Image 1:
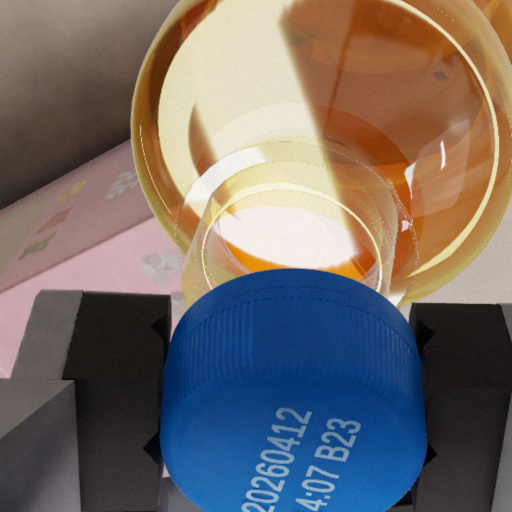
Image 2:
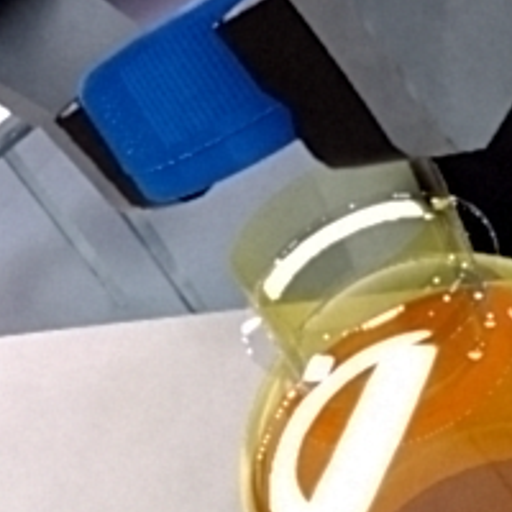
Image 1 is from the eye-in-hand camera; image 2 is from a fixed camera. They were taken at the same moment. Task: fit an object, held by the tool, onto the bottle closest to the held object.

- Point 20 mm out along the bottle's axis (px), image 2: (271, 107)
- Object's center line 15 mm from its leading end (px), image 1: (293, 467)
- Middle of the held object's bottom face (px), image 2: (261, 129)
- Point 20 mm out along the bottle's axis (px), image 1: (263, 371)
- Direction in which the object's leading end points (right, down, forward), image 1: [-0.01, -0.56, 0.83]
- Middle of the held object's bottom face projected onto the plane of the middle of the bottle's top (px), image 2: (333, 256)
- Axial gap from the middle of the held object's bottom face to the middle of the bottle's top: 17.6 mm

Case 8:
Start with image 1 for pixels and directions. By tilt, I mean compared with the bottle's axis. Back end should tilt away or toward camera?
toward

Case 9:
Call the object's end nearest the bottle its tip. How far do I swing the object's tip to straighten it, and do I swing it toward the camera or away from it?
4°, away from the camera
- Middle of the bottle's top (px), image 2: (354, 257)
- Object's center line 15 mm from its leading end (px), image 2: (181, 6)

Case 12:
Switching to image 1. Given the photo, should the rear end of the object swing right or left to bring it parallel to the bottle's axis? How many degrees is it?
Left, 9°

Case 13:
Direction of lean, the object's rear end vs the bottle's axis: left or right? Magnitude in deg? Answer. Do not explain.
Right, 9°
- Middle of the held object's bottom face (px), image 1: (293, 358)

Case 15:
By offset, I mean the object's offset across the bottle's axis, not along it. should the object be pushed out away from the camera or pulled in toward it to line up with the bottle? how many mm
pushed out away from the camera, 0.7 mm

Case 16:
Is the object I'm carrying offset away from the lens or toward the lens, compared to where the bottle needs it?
It's offset toward the lens.
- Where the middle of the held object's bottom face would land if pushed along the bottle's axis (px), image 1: (314, 267)

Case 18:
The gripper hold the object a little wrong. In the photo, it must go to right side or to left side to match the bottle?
Left side

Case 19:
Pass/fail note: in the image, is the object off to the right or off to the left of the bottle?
Off to the right
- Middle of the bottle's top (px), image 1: (290, 265)

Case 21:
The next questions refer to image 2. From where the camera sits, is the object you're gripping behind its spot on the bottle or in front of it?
Behind
